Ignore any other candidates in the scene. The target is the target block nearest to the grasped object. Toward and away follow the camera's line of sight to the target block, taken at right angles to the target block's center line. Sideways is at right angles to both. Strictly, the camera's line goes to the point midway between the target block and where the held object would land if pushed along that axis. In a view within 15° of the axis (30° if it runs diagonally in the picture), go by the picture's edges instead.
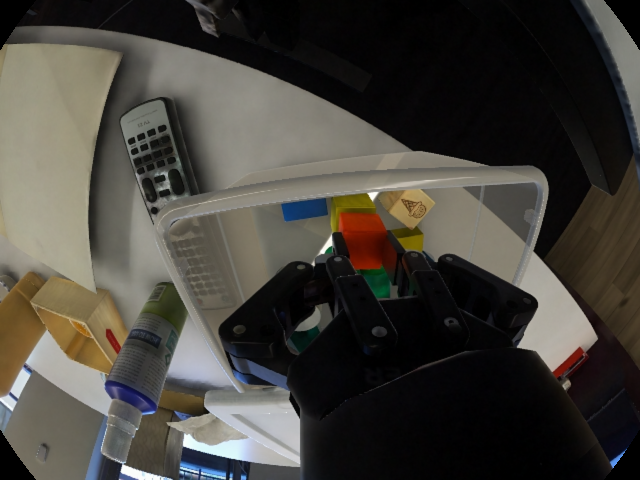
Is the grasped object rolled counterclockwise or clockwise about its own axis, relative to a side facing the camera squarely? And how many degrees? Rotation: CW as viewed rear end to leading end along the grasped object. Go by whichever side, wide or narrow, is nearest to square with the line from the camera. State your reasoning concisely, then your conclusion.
Across its leading end, its midline runs from (338, 230) to (375, 231)
Square to the camera, that would run from (339, 237) to (375, 224)
So it's rolled about 24° clockwise
Answer: clockwise, 24 degrees
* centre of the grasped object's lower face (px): (357, 230)
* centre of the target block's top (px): (355, 225)
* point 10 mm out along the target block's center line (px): (358, 231)
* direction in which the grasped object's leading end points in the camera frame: [-0.06, -0.52, 0.85]
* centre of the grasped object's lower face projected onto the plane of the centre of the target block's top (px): (356, 228)
